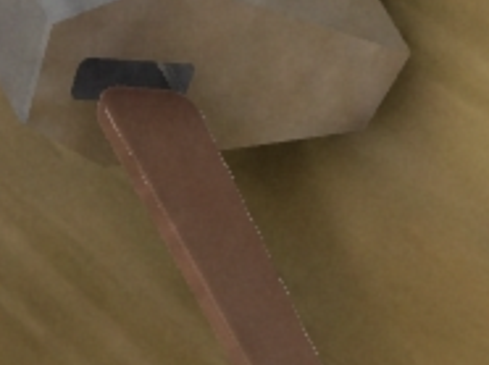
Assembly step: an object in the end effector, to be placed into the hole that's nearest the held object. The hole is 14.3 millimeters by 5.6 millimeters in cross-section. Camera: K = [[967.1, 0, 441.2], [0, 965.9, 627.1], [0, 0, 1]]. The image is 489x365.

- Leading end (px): (139, 95)
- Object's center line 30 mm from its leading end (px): (258, 326)
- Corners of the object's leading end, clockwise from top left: (96, 80), (187, 87), (179, 108), (89, 102)
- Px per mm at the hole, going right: 9.0
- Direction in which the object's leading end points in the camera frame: [-0.46, -0.88, 0.12]
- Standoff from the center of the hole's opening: 2.9 mm
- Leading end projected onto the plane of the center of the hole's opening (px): (127, 73)
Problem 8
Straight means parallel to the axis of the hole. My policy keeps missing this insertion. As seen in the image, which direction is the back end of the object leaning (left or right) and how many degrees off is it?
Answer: Left, 2 degrees
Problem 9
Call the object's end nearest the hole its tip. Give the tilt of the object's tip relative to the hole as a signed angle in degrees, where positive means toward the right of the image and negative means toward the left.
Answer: +2°
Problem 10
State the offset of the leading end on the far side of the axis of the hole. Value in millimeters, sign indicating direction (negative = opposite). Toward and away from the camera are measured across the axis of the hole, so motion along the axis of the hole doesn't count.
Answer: -1.5
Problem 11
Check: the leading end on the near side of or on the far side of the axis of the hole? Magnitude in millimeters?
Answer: Near side, 1.5 mm
